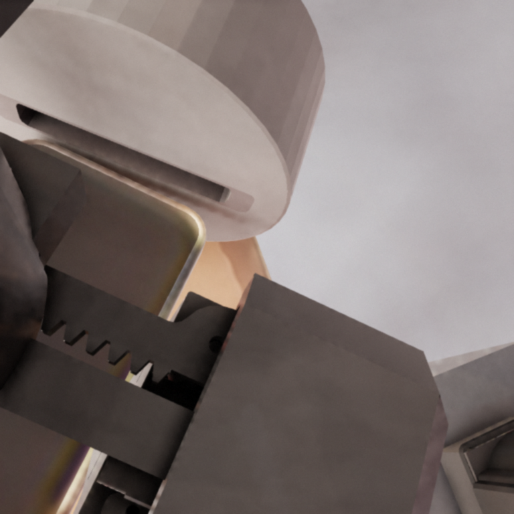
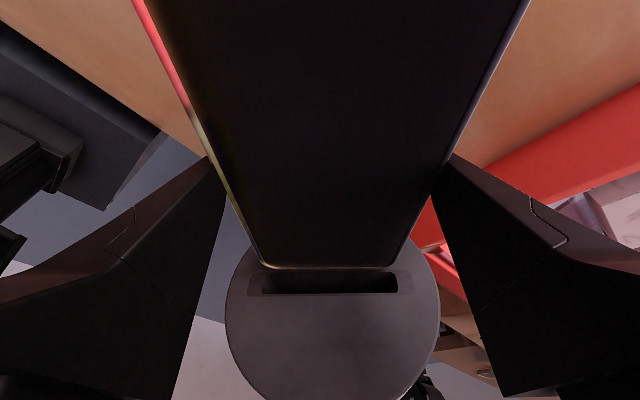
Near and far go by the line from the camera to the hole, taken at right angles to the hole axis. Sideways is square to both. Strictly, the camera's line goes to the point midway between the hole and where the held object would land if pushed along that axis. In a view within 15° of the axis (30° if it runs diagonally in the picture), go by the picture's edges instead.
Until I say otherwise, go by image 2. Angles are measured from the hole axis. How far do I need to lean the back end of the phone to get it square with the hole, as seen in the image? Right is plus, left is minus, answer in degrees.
-4°
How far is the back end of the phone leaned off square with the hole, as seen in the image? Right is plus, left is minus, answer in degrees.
4°
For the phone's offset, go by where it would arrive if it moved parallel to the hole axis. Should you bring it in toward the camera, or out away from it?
In toward the camera
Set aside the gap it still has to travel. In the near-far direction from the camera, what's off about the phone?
It's too far from the camera.
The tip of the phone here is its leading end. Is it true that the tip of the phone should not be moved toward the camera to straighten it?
No
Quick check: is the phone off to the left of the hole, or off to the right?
It's off to the right.
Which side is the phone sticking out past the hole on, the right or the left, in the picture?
right
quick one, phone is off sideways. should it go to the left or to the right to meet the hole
to the left
